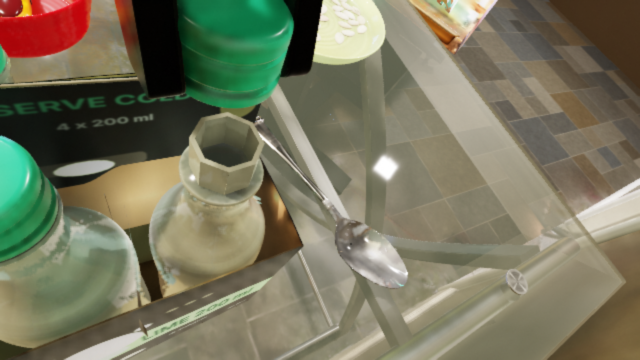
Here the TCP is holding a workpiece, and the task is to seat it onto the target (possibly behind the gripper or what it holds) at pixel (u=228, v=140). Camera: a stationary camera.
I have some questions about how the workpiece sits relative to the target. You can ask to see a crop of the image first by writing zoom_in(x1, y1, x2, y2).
zoom_in(80, 0, 360, 280)
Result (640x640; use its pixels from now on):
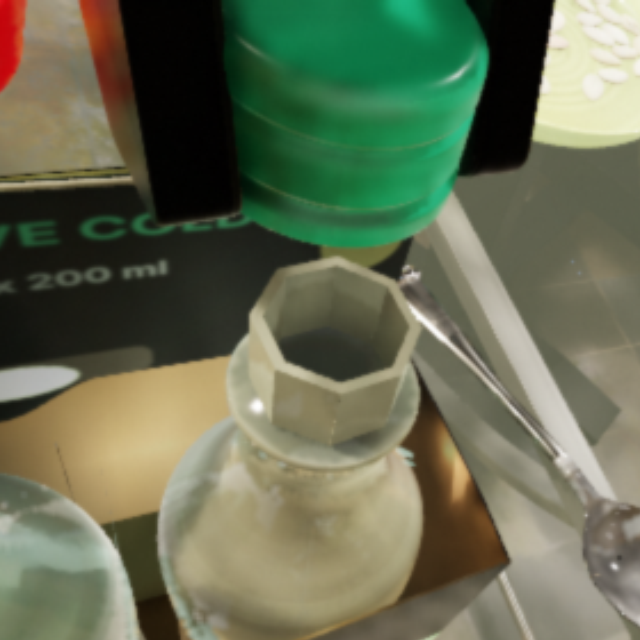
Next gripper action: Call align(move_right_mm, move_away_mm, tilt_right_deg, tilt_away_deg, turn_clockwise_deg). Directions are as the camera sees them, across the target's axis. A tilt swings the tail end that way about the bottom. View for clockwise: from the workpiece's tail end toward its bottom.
align(3.7, -4.9, 1, -1, 0)
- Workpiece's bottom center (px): [329, 157]
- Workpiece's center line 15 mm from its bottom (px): [344, 22]
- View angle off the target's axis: 36°
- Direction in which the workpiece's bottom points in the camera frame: [-0.32, 0.51, 0.80]
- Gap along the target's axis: 20.9 mm
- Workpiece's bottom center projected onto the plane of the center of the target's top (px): [312, 284]
